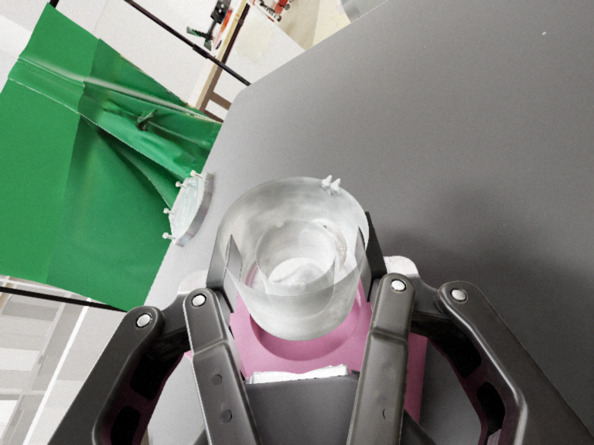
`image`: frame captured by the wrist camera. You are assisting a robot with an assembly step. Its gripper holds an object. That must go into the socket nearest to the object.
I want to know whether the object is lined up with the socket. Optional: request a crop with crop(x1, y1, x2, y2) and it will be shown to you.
crop(170, 190, 410, 430)
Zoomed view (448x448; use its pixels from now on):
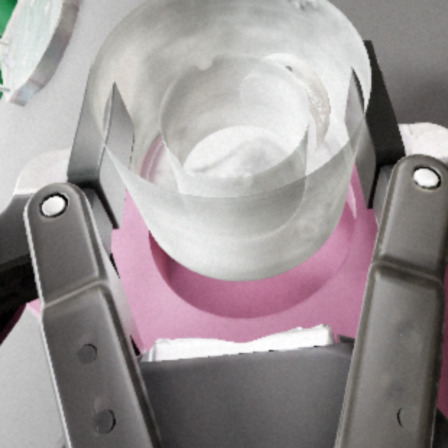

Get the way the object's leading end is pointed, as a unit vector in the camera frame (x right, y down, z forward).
[0.07, 0.64, 0.76]

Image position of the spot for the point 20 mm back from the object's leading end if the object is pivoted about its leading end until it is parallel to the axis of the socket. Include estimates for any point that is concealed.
[226, 136]

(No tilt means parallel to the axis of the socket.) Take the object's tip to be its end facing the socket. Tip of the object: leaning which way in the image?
Left

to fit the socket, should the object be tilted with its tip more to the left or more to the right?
right

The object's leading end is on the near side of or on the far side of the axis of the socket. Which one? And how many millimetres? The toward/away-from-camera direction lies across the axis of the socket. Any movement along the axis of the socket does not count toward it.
6 mm to the far side

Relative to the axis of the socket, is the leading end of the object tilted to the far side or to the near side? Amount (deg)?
7 degrees to the far side

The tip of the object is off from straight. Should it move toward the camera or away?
toward

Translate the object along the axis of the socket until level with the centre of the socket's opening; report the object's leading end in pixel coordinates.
[247, 190]

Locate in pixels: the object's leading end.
[242, 178]

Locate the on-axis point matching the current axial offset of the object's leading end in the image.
[244, 197]

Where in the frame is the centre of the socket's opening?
[249, 209]

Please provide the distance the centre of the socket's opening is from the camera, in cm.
15.8 cm

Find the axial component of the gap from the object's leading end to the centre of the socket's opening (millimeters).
7
